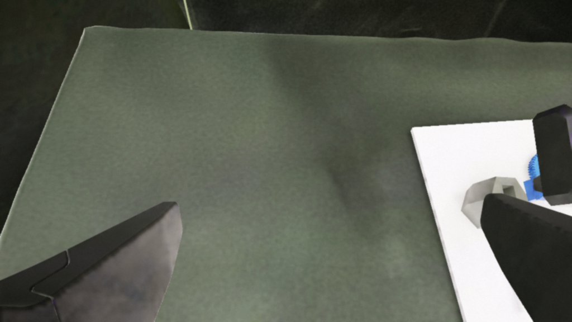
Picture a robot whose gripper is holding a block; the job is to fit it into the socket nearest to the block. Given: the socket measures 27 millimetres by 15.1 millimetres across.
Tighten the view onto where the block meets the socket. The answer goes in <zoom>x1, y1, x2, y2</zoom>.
<zoom>470, 150, 570, 250</zoom>
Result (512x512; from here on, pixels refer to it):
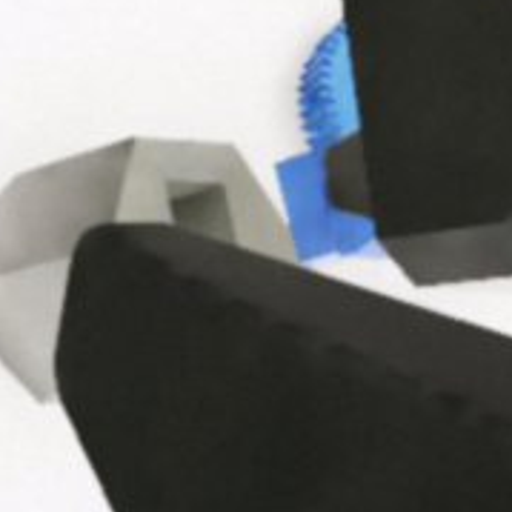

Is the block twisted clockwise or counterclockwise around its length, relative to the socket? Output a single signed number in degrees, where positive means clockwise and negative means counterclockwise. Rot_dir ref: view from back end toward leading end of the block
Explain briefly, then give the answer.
Across its leading end, its midline runs from (286, 165) to (313, 264)
Matched to the socket, that would run from (285, 164) to (314, 264)
So it's rolled about 2° clockwise
Final answer: +2

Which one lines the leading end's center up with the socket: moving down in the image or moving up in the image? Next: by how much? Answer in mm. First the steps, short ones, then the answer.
Leading end at (299, 214), socket at (209, 251)
Gap along the axis ≈ 19.1 mm
Pushed straight in, it lands at (209, 237)
Its miss has a component of 13.4 px up in the image
Scale that way ≈ 5.5 px/mm
Offset = 13.4 / 5.5 = 2.4 mm
Final answer: 2.4 mm down

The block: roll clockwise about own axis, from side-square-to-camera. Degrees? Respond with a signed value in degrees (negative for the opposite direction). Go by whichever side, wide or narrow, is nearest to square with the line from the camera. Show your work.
Across its leading end, its midline runs from (286, 165) to (313, 264)
Square to the camera, that would run from (276, 165) to (323, 263)
So it's rolled about 17° clockwise
Final answer: +17

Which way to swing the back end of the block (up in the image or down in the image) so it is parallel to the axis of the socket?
down

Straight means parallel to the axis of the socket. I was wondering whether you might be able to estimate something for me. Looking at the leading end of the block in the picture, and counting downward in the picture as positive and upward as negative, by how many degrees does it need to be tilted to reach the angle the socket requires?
-3°

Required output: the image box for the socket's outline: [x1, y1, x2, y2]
[163, 179, 255, 323]

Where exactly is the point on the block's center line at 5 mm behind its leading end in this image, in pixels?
(324, 206)

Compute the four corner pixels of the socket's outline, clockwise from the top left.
(163, 179), (224, 182), (255, 323), (194, 321)

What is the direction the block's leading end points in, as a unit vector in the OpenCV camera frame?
[-0.33, 0.35, 0.87]

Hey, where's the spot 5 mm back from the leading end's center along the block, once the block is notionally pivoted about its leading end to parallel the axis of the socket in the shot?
(324, 207)

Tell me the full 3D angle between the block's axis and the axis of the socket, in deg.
3
